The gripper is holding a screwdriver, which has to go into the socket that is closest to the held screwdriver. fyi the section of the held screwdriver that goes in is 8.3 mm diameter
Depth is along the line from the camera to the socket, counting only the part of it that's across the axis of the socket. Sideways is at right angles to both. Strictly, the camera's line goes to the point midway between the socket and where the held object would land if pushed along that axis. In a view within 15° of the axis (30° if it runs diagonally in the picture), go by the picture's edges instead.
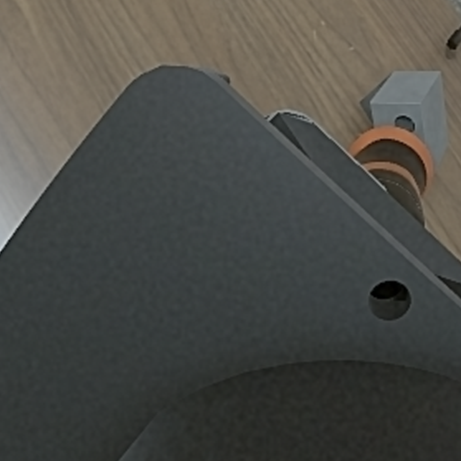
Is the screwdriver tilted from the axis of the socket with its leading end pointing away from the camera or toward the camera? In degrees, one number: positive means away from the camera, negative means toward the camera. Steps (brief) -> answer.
Leading end at (404, 126)
50 mm back along its center line: (389, 167)
If it were straight, that would be at (365, 188)
The difference has a component of 27.3 px toward the camera
At about 2.03 px/mm, that's 27.3 / 2.03 = 13.4 mm
Its tail end leans asin(13.4 / 50) = 16° that way, so its leading end points away from the camera
Final answer: +16
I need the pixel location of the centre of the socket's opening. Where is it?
(404, 125)
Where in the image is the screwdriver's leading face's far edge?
(399, 133)
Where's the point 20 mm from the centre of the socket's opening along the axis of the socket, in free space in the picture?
(390, 147)
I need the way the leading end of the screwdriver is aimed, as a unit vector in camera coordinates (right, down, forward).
[0.18, -0.37, 0.91]
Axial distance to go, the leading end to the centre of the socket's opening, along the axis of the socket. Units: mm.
1.1 mm
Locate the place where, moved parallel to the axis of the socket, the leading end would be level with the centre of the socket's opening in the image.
(404, 125)
